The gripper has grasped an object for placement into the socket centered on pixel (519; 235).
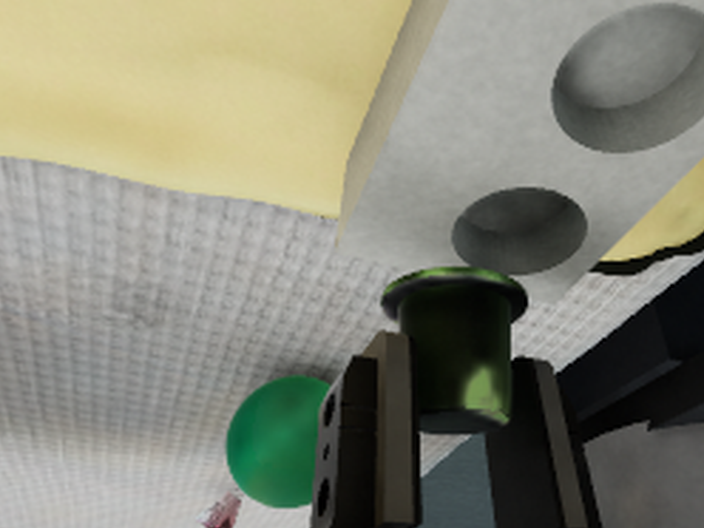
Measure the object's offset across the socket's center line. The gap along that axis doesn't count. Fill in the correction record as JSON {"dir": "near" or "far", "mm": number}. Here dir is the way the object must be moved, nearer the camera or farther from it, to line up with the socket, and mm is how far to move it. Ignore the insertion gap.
{"dir": "far", "mm": 7}
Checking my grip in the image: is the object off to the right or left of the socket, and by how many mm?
Left, 17 mm
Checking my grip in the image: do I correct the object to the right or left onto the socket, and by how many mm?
Right, 17 mm
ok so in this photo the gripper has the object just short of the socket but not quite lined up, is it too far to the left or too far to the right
too far to the left
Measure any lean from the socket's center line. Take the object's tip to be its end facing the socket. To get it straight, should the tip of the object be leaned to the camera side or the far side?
Lean it 9° to the far side.
